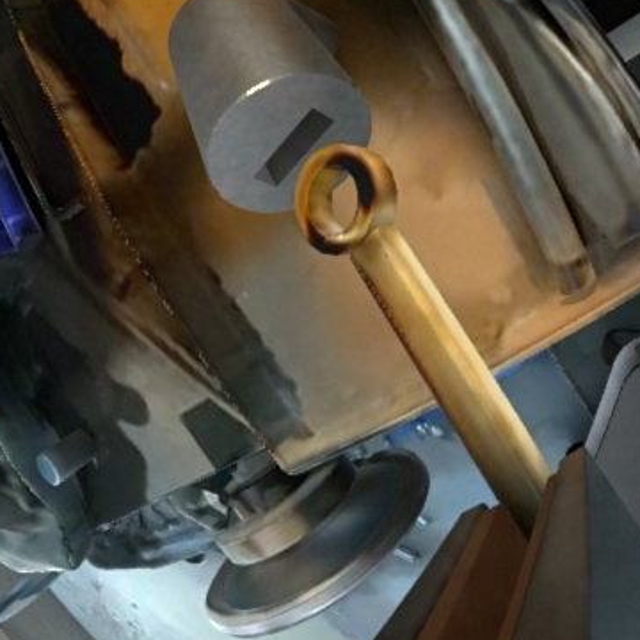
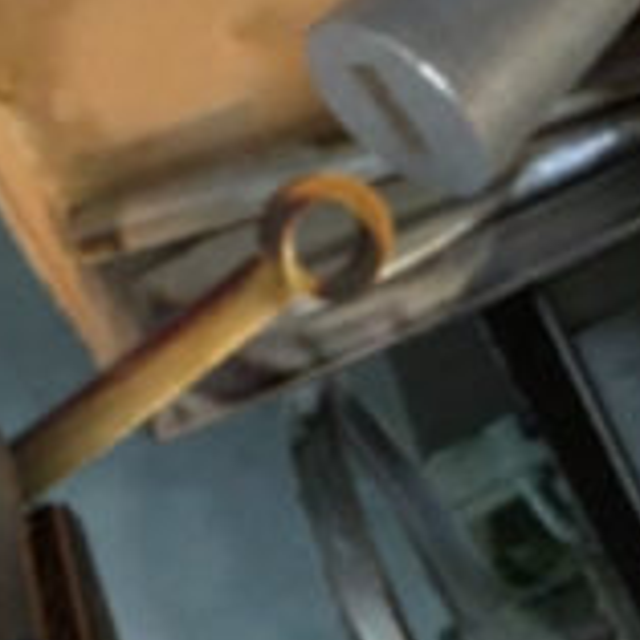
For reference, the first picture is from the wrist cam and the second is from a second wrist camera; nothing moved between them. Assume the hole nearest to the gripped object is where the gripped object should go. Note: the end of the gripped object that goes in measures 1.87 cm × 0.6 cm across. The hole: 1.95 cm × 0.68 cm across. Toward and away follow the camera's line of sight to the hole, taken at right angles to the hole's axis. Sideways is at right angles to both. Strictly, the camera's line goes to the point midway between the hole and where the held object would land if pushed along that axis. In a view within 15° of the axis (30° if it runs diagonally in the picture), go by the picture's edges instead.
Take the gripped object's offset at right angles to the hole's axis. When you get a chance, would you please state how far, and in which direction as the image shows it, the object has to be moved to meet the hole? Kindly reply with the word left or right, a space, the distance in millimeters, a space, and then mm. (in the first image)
left 3.1 mm
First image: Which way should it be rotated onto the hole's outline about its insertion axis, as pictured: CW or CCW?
CW
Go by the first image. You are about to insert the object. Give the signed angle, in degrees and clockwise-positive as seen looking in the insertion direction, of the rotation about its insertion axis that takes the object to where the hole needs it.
+11.8°
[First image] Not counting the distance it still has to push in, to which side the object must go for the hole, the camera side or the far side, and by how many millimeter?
To the far side, 5.8 mm.
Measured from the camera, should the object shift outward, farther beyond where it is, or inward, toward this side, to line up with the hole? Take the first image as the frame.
Outward
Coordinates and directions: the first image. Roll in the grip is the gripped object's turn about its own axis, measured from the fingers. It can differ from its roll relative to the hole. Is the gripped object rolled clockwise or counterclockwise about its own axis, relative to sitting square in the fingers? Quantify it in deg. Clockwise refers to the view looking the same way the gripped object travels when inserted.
counterclockwise, 12.4 degrees
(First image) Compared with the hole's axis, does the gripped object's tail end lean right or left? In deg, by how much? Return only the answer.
right, 2.0 degrees
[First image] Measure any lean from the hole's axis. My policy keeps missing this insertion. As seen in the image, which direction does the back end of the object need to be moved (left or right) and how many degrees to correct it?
Left, 2.0 degrees
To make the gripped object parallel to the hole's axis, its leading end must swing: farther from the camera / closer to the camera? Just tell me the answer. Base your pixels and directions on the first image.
farther
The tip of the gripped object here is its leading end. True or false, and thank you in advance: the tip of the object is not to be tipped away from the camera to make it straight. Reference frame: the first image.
False
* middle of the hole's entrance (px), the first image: [293, 149]
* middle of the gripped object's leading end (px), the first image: [319, 162]
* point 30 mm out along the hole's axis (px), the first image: [352, 255]
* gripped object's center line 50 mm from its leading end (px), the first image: [474, 406]
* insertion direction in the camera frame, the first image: [-0.43, -0.76, 0.48]
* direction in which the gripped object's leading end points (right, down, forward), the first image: [-0.50, -0.81, 0.31]
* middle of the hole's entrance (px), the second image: [393, 113]
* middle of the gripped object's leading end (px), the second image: [373, 197]
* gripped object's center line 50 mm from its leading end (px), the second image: [106, 409]
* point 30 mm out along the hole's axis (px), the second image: [262, 249]
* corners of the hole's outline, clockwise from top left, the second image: [346, 64], [372, 65], [439, 161], [413, 157]
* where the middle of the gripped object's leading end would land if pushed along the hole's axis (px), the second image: [426, 140]
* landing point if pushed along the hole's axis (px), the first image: [296, 123]
